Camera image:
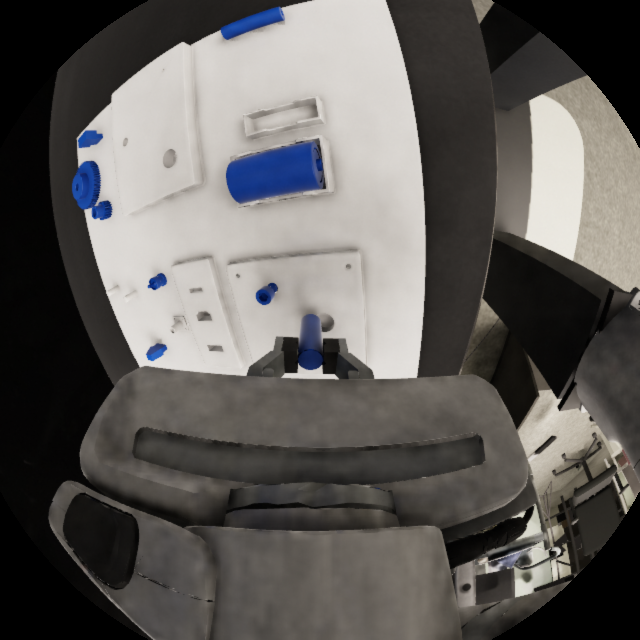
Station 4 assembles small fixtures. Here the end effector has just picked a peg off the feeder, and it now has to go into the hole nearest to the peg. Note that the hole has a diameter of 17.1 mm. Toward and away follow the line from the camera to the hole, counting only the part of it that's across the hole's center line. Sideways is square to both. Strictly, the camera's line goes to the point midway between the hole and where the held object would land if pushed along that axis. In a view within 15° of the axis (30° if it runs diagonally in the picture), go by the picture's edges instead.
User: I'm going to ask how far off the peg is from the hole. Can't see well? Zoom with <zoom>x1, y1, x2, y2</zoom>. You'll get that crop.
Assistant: <zoom>260, 260, 360, 360</zoom>
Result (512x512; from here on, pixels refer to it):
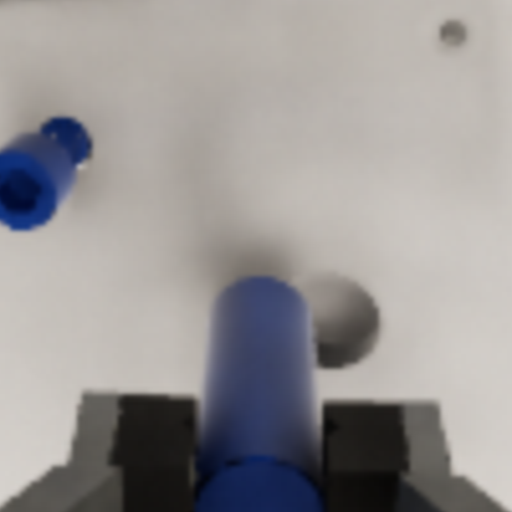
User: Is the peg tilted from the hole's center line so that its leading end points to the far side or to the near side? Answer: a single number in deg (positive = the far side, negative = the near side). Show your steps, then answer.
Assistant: Leading end at (259, 322)
30 mm back along its center line: (258, 428)
If it were straight, that would be at (208, 430)
The difference has a component of 18.1 px to the near side
At about 6.0 px/mm, that's 18.1 / 6.0 = 3.0 mm
Its back end leans asin(3.0 / 30) = 6° that way, so its leading end points to the far side
=> 6
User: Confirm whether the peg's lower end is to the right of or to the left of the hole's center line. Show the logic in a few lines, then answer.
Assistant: Leading end at (259, 322), hole at (326, 321)
Gap along the axis ≈ 7.0 mm
Pushed straight in, it lands at (269, 300)
Its miss has a component of 60.0 px left
Scale that way ≈ 6.35 px/mm
Offset = 60.0 / 6.35 = 9.4 mm
=> Left
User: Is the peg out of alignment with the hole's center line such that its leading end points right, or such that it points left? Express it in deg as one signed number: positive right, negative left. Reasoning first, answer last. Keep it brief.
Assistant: Leading end at (259, 322)
30 mm back along its center line: (258, 428)
If it were straight, that would be at (208, 430)
The difference has a component of 45.4 px right
At about 7.53 px/mm, that's 45.4 / 7.53 = 6.0 mm
Its back end leans asin(6.0 / 30) = 12° that way, so its leading end points left
=> -12
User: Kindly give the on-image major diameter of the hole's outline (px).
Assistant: 109
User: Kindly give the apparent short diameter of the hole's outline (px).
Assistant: 93
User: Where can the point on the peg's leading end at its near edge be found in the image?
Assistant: (277, 277)
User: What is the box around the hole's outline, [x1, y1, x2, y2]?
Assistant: [272, 272, 379, 368]
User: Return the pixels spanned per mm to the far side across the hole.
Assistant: 5.5
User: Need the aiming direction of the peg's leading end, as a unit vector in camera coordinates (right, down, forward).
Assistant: [-0.03, -0.46, 0.89]
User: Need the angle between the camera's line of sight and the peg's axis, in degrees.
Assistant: 28
